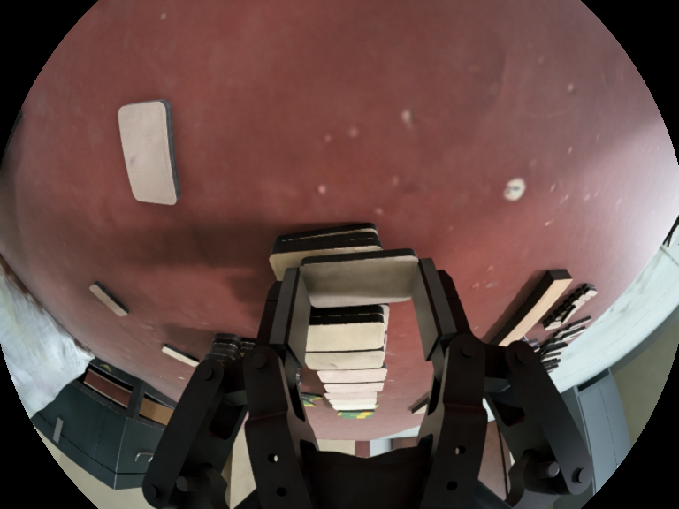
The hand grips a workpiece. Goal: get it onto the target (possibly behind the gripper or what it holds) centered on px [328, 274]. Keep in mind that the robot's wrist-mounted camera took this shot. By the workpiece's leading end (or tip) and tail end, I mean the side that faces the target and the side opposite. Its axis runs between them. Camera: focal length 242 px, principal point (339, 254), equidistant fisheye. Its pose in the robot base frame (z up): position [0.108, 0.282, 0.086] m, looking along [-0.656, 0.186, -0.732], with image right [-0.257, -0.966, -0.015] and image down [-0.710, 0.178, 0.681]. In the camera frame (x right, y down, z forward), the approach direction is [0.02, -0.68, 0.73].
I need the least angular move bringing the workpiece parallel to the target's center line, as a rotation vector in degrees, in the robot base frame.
[0, -1, 0]

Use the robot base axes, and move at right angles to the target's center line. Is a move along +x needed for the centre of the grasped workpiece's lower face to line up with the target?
yes

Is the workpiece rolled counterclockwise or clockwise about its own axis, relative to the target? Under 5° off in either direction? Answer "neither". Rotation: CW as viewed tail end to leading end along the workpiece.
neither

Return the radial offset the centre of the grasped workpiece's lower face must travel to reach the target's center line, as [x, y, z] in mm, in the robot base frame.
[4.2, 13.0, 0.0]

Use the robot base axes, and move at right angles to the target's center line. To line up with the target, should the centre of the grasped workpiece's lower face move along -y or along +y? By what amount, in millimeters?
+y, 13 mm

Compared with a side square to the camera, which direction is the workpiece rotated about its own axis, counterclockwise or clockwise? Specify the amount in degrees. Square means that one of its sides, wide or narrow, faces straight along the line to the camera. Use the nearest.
counterclockwise, 2°

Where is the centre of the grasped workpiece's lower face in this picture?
(359, 276)

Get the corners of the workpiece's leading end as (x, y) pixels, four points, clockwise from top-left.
(298, 256), (416, 246), (411, 292), (312, 300)

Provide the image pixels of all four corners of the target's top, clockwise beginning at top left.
(265, 254), (384, 244), (383, 291), (284, 297)

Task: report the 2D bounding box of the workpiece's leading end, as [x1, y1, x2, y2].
[298, 246, 416, 300]

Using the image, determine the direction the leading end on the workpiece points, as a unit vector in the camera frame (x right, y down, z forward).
[0.02, -0.66, 0.75]

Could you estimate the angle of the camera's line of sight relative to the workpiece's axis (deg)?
47°

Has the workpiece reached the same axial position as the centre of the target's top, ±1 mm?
yes

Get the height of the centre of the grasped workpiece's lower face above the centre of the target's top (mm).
0 mm

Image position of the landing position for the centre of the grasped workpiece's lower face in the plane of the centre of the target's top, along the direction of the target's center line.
(359, 275)
